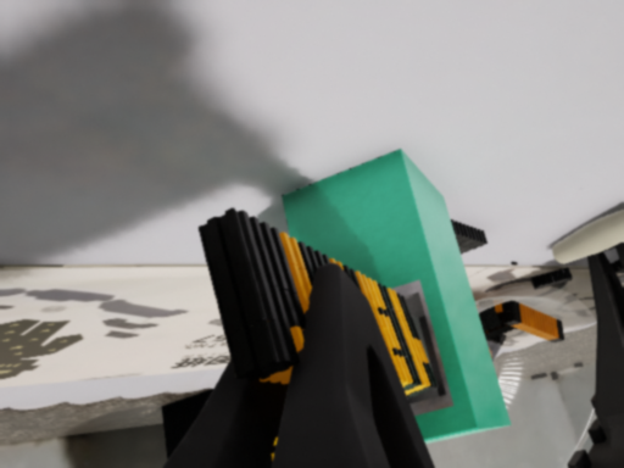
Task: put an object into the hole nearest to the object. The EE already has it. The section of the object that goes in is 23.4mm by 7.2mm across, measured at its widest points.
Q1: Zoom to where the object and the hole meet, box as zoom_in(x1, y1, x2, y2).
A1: zoom_in(190, 148, 510, 468)
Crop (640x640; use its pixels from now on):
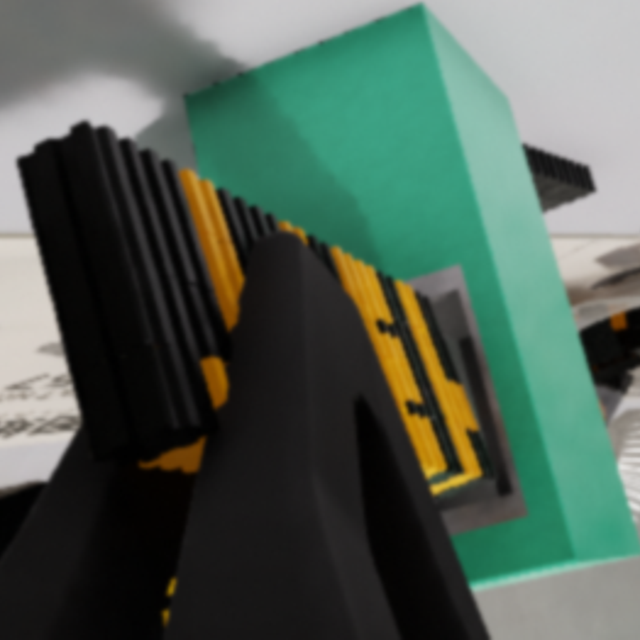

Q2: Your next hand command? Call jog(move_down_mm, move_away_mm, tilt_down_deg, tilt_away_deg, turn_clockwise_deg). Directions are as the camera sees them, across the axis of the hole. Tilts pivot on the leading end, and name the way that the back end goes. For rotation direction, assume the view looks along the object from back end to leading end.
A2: jog(0.0, -0.1, 1, -1, 7)

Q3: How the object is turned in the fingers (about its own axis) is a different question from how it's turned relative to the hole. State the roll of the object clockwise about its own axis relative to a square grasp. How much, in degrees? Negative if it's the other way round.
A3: -7

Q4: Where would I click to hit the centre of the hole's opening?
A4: [448, 398]

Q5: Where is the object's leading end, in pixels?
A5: [438, 395]

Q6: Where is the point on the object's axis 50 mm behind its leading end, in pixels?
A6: [260, 336]

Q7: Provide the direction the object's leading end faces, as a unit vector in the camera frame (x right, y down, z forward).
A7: [0.44, 0.25, 0.86]

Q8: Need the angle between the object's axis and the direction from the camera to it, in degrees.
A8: 19°

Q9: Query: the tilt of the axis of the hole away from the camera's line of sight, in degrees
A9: 17°

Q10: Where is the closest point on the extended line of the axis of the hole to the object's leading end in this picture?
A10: [439, 395]

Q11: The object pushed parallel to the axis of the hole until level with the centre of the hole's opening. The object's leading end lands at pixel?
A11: [447, 398]

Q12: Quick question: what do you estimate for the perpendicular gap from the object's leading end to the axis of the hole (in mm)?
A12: 0.1 mm
